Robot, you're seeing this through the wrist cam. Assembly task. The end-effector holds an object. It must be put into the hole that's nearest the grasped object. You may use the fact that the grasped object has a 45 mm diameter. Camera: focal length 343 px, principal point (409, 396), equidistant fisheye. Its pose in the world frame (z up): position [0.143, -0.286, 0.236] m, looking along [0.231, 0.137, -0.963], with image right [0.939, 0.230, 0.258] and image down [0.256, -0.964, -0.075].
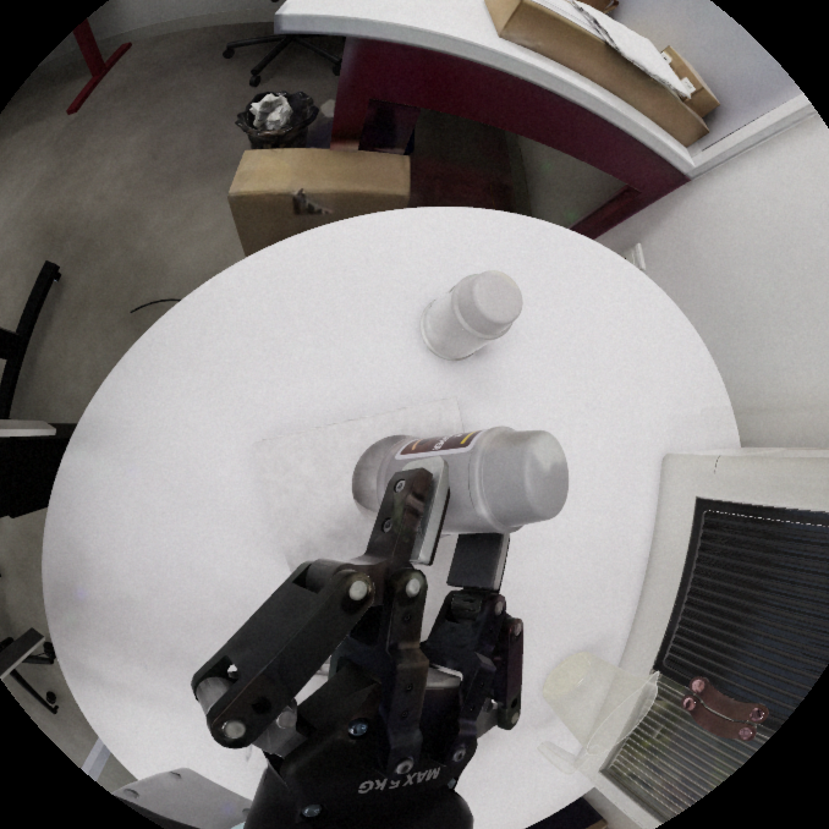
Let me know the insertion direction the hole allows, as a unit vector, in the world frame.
[0.00, 0.00, -1.00]

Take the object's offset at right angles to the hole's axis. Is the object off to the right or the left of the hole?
It's off to the right.

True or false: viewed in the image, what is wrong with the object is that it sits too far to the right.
True

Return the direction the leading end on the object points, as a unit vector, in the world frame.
[-0.36, -0.25, -0.90]

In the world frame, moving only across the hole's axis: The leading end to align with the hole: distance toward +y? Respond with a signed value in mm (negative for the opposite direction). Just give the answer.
-2.4

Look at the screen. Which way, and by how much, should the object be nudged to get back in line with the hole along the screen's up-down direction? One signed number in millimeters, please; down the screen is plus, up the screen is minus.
+1.8 mm

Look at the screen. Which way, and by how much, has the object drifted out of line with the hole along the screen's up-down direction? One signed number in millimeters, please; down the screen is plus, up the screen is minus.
-1.8 mm

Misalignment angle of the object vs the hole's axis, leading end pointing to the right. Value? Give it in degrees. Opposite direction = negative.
-24.5

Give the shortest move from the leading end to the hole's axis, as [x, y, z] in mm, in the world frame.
[-2.0, -2.4, 0.0]

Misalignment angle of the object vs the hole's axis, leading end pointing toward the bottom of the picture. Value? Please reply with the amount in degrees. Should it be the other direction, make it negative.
9.2

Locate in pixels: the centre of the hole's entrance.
(401, 484)

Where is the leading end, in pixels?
(416, 486)

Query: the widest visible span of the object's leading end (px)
97 px

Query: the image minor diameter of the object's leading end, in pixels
76 px

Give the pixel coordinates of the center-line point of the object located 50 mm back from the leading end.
(508, 482)

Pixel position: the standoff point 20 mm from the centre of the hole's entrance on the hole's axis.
(412, 492)

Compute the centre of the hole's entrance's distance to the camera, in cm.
17.3 cm

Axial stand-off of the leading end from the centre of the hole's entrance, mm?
17.5 mm

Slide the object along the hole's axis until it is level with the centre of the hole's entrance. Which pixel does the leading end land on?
(406, 480)

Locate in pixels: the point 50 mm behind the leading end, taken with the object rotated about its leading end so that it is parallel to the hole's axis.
(459, 514)
